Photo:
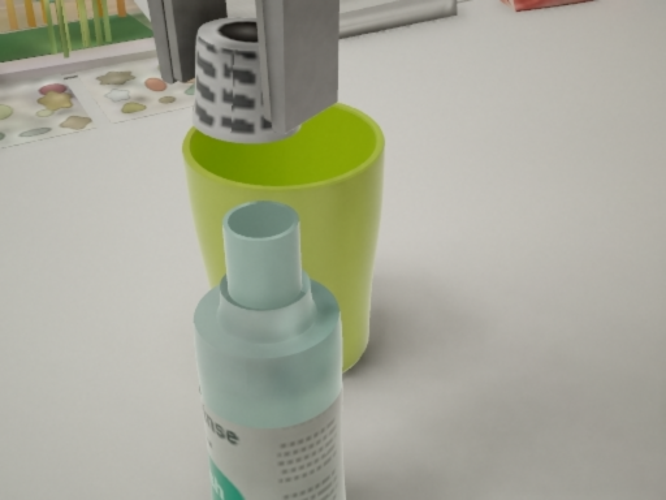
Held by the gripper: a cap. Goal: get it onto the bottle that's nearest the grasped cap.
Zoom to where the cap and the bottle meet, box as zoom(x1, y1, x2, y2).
zoom(110, 0, 460, 350)
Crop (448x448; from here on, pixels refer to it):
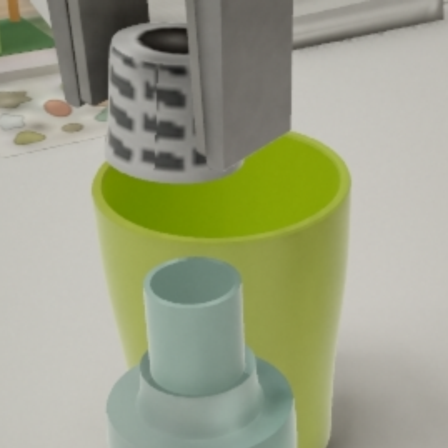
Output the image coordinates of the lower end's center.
(174, 155)
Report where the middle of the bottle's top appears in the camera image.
(192, 281)
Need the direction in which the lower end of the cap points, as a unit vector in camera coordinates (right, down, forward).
[-0.07, 0.87, 0.50]
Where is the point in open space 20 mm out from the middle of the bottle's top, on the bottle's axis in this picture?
(186, 194)
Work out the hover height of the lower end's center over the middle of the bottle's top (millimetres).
26
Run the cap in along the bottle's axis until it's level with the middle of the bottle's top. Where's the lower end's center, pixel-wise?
(181, 267)
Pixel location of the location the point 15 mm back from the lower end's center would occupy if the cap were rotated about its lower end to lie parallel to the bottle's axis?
(169, 83)
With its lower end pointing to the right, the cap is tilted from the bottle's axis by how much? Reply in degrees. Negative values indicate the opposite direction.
-5
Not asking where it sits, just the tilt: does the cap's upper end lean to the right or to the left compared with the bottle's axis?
right
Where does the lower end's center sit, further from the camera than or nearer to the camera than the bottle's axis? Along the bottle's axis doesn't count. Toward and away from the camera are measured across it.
further
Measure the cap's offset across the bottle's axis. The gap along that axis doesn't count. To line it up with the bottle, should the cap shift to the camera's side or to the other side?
the camera's side
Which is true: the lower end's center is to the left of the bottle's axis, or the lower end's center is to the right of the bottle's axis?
left
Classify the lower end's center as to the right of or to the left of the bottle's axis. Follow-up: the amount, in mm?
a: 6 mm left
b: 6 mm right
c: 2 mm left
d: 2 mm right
c
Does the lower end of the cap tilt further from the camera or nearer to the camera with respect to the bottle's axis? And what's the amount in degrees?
3 degrees nearer
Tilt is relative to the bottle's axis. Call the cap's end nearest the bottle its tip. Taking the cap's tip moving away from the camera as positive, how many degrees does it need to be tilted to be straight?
3°
